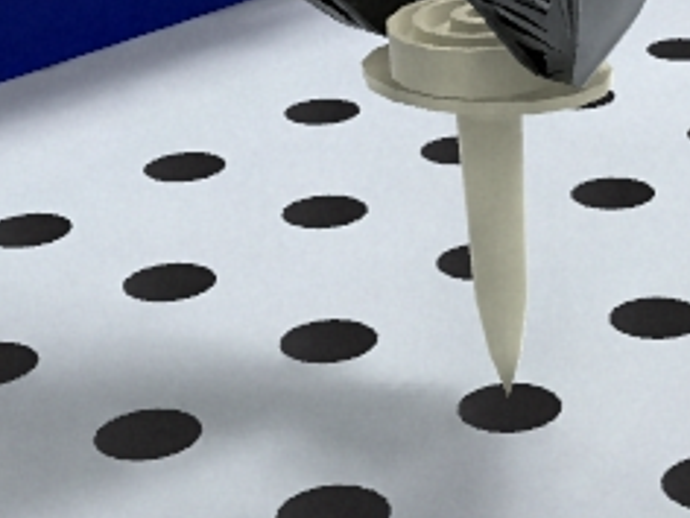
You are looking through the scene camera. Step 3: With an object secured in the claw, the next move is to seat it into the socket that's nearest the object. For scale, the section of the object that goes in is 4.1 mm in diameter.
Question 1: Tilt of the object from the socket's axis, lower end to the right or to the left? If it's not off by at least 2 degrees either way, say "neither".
neither
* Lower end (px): (508, 397)
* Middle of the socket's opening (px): (509, 407)
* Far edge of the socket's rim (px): (508, 382)
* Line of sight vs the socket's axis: 61.5 degrees
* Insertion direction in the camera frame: [0.01, 0.88, 0.47]
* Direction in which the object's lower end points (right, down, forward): [0.04, 0.88, 0.48]
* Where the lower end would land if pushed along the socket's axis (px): (508, 408)
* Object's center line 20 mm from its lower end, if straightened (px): (500, 206)
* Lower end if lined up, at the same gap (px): (509, 396)
